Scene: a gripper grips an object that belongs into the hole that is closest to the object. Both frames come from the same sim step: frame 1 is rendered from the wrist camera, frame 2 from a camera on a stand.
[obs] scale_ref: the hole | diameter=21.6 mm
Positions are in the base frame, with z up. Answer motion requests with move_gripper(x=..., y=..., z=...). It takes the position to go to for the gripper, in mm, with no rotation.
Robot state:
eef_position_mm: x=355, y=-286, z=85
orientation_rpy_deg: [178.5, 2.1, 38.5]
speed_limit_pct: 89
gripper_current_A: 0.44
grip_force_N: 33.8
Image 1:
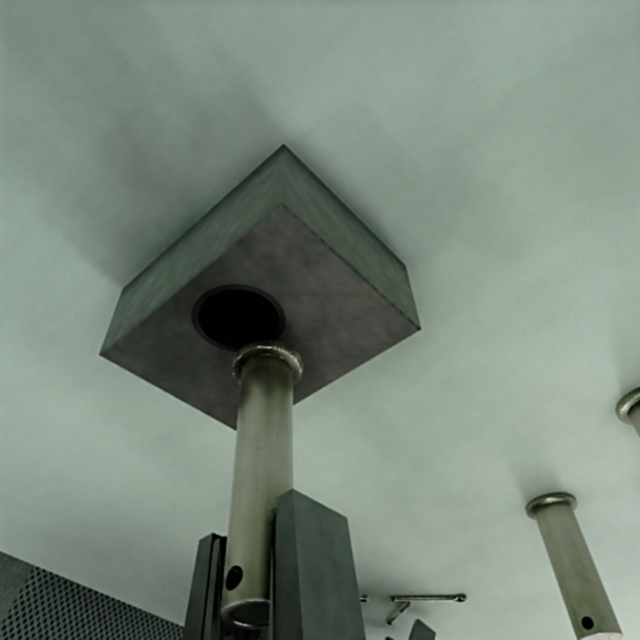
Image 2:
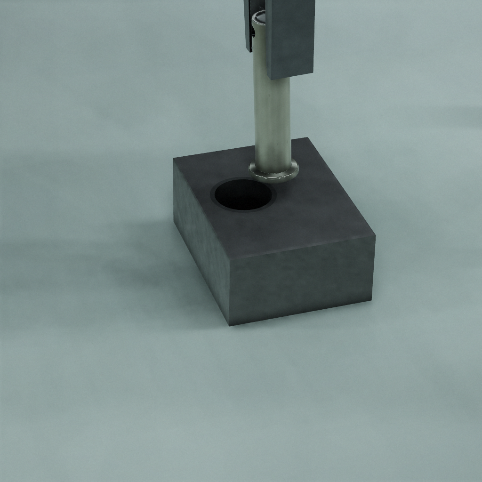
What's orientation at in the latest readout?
[178.5, 2.1, 38.5]
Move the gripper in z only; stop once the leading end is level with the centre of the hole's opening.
move_gripper(x=355, y=-286, z=77)
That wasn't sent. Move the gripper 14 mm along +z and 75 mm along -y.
move_gripper(x=355, y=-361, z=99)
